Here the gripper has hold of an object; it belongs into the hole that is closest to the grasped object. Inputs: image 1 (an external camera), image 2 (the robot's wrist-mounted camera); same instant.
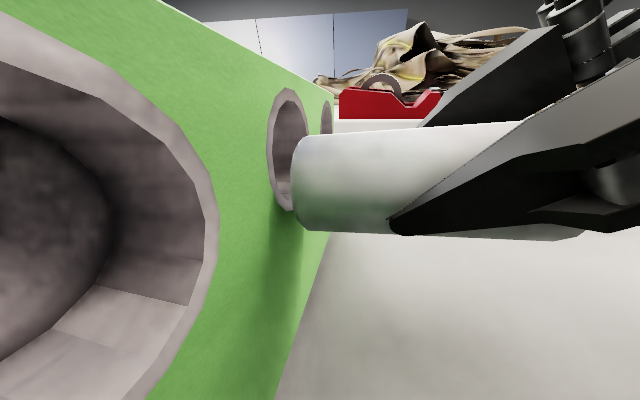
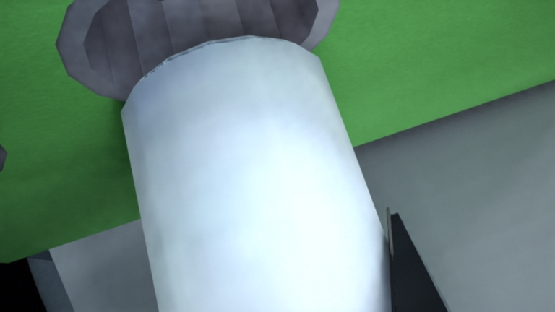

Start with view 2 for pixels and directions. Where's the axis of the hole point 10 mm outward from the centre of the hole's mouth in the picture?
(221, 95)

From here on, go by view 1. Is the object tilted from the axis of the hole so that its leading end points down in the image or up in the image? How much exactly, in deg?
down, 4°

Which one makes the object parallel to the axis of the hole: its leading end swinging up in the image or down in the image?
up

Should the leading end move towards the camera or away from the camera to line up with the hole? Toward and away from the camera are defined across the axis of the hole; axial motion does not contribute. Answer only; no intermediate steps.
towards

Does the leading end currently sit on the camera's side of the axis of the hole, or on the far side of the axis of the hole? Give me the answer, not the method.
far side

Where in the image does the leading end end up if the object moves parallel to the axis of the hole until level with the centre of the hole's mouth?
(294, 183)

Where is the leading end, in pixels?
(304, 184)

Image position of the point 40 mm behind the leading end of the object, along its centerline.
(415, 182)

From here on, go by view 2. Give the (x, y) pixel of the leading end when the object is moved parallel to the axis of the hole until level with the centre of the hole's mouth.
(218, 72)

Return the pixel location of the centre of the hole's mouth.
(206, 39)

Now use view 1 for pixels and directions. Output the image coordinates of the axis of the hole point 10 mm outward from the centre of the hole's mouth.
(319, 154)

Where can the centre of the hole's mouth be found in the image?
(294, 153)

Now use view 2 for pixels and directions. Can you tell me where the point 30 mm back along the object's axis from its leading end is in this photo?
(269, 256)

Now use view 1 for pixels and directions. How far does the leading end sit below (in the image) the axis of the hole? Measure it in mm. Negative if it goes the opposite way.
11

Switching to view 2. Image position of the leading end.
(223, 92)

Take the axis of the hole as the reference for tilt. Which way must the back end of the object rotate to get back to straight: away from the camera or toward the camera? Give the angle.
Away from the camera, 4°

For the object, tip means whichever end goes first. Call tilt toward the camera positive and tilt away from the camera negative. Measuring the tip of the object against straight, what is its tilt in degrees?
-4°
